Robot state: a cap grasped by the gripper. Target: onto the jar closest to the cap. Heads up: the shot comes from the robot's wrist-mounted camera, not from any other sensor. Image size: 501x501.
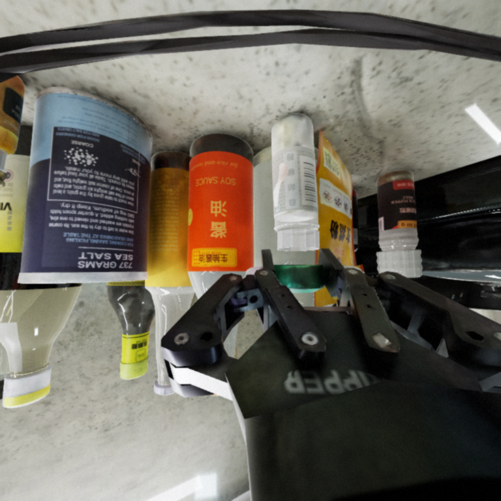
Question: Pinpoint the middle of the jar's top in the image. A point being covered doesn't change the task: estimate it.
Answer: (297, 249)
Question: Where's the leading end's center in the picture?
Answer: (295, 264)
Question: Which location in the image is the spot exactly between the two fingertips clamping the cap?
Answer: (293, 258)
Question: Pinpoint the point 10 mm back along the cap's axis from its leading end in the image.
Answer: (295, 277)
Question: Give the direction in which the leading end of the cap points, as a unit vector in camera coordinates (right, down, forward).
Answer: [-0.01, -1.00, 0.06]
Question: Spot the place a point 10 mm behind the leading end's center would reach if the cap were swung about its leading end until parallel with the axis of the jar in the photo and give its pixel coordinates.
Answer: (295, 277)
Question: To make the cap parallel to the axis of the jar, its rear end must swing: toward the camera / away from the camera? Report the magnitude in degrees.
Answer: 2° toward
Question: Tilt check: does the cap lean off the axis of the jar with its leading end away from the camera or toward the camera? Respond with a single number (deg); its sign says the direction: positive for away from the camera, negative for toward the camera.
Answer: -2
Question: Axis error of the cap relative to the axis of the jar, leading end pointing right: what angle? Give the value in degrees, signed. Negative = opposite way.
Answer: 0
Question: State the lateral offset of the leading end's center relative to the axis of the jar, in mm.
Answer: 16.7
